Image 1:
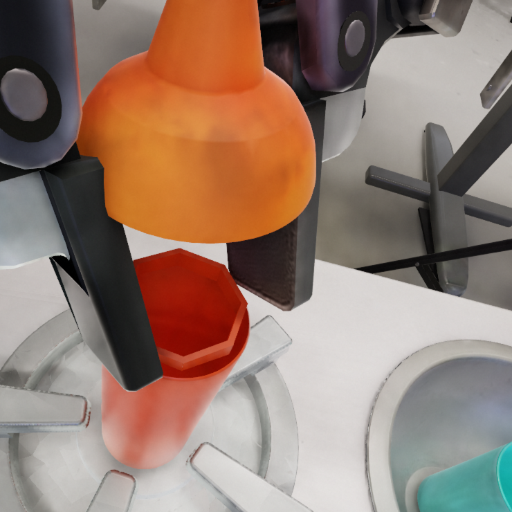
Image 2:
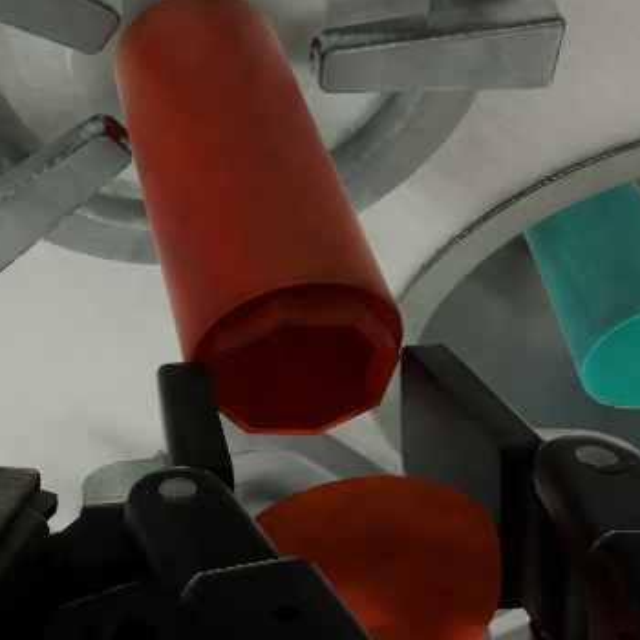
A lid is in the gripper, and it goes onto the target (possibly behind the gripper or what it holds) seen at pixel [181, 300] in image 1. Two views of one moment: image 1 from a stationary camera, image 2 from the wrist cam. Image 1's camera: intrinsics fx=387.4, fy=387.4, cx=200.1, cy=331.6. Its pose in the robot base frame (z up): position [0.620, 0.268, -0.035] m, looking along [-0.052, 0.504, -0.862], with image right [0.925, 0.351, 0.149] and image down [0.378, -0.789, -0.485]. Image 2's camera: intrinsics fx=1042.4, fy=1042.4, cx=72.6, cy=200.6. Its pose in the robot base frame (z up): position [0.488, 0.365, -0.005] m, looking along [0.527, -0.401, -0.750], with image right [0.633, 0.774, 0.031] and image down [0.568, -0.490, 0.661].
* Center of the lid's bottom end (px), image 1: [195, 164]
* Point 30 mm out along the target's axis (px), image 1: [202, 190]
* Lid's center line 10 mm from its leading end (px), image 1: [200, 93]
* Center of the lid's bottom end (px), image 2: [355, 564]
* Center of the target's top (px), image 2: [301, 379]
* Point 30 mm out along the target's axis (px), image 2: [346, 561]
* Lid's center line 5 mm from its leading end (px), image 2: [365, 599]
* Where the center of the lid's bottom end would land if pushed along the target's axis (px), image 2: [305, 366]
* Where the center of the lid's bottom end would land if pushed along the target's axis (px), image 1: [175, 289]

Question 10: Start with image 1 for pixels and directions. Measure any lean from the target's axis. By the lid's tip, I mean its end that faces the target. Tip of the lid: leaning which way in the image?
Right

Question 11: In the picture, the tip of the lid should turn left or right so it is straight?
left

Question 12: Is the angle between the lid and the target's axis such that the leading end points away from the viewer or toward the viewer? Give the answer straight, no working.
Toward

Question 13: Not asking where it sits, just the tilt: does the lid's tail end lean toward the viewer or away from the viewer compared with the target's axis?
Away

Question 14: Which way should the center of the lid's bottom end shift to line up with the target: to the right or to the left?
Right

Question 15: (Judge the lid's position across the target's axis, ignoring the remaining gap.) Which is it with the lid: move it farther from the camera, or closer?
Move it closer to the camera, 2.6 mm.
